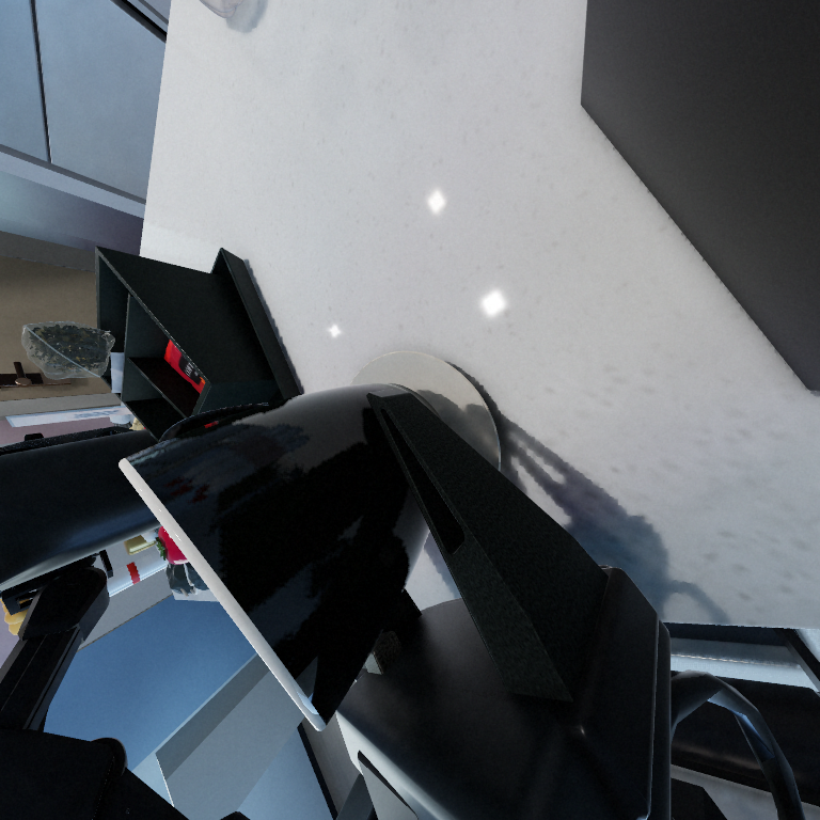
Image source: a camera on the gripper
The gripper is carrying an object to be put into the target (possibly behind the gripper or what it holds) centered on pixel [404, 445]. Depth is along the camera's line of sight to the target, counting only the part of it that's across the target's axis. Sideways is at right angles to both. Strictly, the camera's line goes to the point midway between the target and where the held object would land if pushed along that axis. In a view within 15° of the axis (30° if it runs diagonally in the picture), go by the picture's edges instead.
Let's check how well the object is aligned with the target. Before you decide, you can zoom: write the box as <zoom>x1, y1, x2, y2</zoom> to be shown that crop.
<zoom>150, 210, 640, 700</zoom>
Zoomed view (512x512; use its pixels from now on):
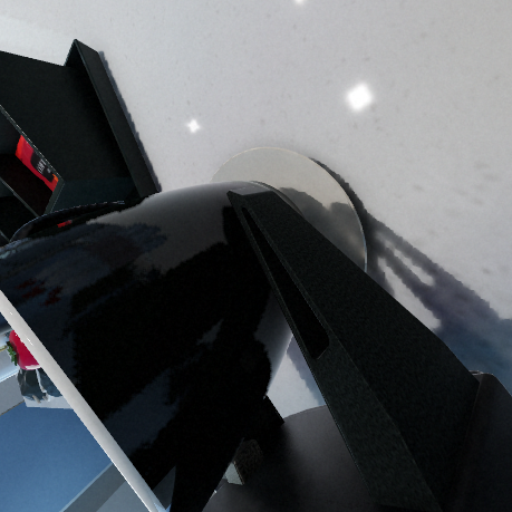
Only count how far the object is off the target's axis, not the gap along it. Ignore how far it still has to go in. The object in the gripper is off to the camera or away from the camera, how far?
To the camera, 10.5 mm.
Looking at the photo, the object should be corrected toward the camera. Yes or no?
No
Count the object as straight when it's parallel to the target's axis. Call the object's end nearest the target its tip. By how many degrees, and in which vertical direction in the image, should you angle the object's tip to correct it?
10.9° down
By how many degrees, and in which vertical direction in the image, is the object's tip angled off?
10.9° up
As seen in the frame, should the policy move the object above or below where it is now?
Below
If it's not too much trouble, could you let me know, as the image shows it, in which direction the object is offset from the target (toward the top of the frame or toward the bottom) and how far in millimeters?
Toward the top of the frame, 6.4 mm
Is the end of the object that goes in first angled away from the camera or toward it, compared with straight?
toward
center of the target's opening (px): (265, 246)
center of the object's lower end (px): (261, 236)
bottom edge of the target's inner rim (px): (308, 331)
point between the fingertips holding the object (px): (208, 254)
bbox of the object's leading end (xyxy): [217, 180, 315, 284]
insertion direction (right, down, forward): [0.53, -0.18, 0.83]
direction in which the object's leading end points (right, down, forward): [0.54, -0.40, 0.74]
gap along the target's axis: 13.0 mm
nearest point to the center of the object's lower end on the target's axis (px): (253, 253)
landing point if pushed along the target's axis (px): (273, 230)
